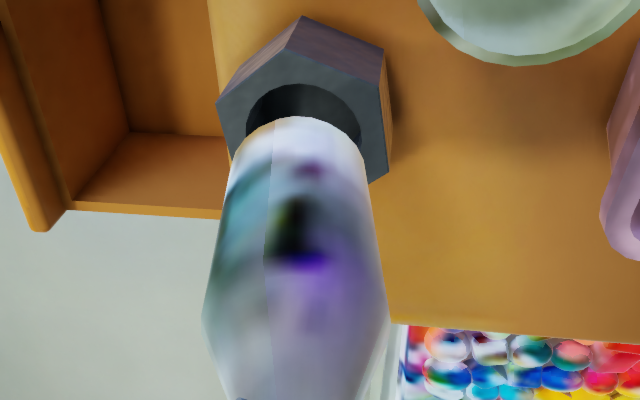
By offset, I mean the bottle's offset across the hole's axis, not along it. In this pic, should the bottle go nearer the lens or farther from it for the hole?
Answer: Farther
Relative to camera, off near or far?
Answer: Near
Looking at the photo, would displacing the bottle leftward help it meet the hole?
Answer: Yes
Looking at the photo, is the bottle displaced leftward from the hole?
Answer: No
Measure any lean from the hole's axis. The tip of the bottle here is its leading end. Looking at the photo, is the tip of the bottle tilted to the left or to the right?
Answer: To the left.
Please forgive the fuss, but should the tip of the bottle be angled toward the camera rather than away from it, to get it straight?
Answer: Yes
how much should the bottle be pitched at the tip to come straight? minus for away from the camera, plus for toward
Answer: +3°
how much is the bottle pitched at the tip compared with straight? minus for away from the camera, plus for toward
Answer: -3°
